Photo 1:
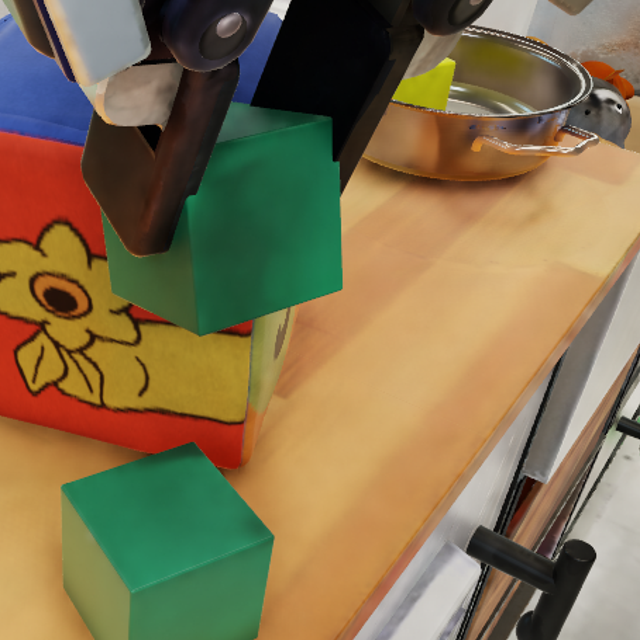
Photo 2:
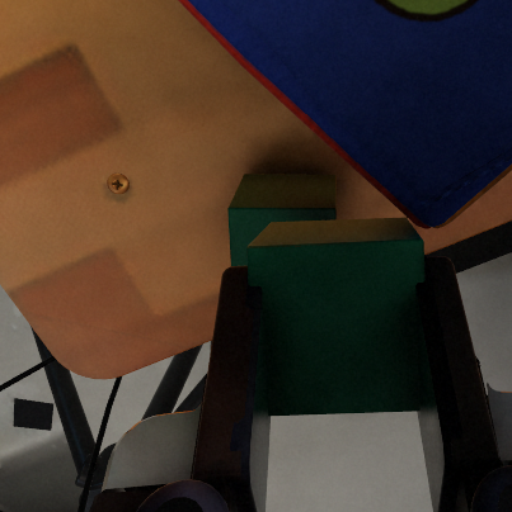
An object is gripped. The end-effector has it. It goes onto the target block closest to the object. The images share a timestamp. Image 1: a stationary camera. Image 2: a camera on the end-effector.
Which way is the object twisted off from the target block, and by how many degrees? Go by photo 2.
Counterclockwise, 3°
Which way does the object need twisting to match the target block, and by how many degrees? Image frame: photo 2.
Clockwise, 3°
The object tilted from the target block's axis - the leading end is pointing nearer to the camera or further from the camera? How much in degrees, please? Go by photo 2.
further, 15 deg
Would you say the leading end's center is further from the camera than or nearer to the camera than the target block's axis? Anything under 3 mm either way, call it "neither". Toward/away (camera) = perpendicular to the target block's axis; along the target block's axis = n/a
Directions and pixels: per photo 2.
nearer
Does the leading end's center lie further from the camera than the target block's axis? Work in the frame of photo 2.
no
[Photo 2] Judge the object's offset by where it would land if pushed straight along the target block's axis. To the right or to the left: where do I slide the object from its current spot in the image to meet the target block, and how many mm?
To the left, 14.7 mm
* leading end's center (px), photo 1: (223, 292)
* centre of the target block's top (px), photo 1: (165, 509)
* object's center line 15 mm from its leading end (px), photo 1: (217, 208)
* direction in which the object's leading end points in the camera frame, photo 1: [0.11, 0.90, 0.42]
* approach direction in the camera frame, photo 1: [-0.04, 0.79, 0.62]
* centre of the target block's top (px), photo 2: (283, 257)
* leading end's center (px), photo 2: (341, 286)
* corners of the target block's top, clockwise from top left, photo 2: (226, 207), (336, 208), (336, 303), (232, 303)
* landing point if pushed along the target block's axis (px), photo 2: (340, 220)
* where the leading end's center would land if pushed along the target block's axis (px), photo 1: (207, 447)
